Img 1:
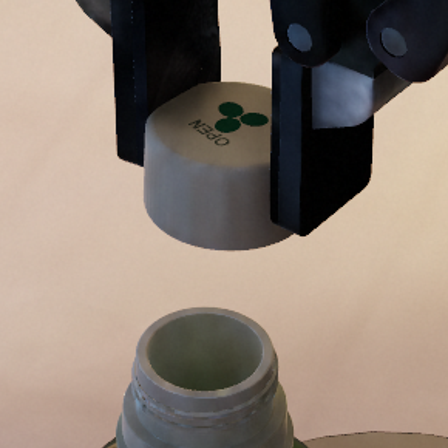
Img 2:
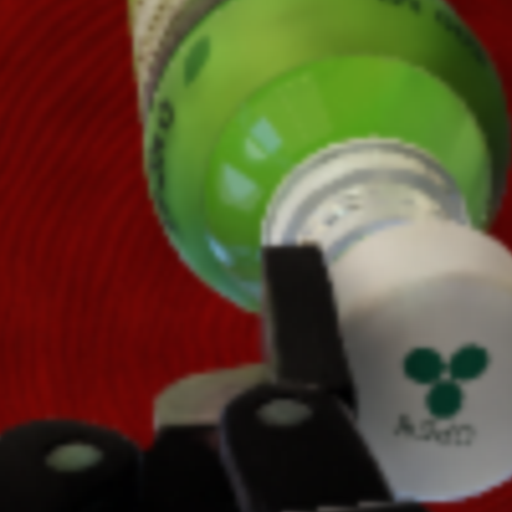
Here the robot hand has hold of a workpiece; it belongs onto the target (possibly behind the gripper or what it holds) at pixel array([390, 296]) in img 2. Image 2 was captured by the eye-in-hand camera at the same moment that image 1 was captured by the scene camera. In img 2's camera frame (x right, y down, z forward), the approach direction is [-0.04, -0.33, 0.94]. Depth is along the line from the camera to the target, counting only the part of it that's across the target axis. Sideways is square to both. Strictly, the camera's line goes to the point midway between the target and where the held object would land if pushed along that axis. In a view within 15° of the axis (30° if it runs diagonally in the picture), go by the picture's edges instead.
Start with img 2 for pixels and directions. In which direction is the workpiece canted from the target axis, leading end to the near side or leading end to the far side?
Far side
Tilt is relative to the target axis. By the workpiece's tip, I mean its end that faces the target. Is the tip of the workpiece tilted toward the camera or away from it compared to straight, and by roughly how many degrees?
Away from the camera, 5.5°
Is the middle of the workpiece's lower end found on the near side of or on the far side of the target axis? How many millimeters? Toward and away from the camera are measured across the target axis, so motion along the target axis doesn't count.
9 mm to the near side
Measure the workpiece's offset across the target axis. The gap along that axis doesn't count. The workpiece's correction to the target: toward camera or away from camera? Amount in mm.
Away from camera, 9 mm.
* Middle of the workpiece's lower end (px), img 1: (228, 205)
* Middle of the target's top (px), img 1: (205, 351)
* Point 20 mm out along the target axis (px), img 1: (205, 266)
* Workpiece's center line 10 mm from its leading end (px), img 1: (229, 158)
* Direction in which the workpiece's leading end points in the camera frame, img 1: [-0.06, 0.82, 0.56]
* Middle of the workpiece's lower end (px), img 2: (420, 332)
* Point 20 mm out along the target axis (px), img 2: (418, 365)
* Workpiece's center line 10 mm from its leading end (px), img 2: (434, 365)
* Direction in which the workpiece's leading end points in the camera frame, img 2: [0.00, -0.25, 0.97]
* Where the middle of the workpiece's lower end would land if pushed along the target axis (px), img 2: (380, 240)
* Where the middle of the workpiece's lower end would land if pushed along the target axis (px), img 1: (227, 321)
